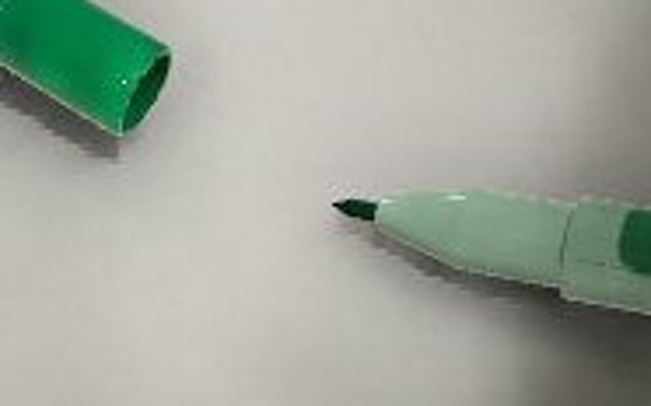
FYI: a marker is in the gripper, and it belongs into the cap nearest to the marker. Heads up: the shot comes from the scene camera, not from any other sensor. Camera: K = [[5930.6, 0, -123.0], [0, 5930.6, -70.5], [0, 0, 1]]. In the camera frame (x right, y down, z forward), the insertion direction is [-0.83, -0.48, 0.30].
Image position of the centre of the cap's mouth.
(145,92)
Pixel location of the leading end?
(329,204)
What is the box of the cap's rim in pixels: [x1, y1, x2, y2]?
[121, 54, 169, 132]
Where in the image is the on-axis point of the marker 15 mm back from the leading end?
(475,229)
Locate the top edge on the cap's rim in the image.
(168,53)
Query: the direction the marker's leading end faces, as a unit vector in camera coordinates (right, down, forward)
[-0.95, -0.16, 0.29]
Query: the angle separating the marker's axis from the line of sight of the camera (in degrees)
78
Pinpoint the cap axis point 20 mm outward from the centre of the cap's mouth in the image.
(314,190)
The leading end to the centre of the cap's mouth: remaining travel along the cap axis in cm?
2.09 cm
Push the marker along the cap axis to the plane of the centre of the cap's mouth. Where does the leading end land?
(154,102)
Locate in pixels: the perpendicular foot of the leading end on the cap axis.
(322,194)
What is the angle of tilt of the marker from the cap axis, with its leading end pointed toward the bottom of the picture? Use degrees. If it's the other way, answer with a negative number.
20
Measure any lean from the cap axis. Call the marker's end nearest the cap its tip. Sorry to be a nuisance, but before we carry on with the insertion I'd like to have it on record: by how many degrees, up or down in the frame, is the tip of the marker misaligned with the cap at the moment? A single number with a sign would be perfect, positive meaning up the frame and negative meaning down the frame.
-20°
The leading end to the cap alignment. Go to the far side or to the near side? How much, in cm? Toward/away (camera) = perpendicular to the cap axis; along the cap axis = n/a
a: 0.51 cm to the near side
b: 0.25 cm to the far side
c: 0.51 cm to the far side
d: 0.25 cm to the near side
a
